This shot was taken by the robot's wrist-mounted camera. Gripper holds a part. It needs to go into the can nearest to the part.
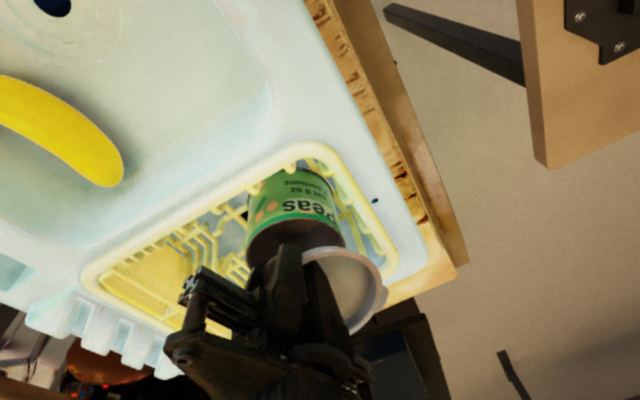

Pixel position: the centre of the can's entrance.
(296, 255)
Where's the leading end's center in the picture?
(322, 289)
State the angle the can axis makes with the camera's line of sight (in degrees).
48°
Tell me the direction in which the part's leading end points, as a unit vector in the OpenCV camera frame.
[-0.25, -0.40, 0.88]
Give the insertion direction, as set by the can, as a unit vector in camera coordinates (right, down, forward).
[-0.14, -0.60, 0.79]
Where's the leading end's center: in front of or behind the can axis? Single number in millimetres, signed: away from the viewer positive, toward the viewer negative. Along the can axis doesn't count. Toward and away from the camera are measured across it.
2
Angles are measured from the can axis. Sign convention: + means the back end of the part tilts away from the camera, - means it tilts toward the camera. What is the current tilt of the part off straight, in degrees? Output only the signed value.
-12
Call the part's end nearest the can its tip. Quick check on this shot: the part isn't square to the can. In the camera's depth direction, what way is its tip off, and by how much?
Away from the camera, 12°
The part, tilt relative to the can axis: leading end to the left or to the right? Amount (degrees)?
Left, 8°
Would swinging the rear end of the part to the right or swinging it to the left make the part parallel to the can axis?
Left
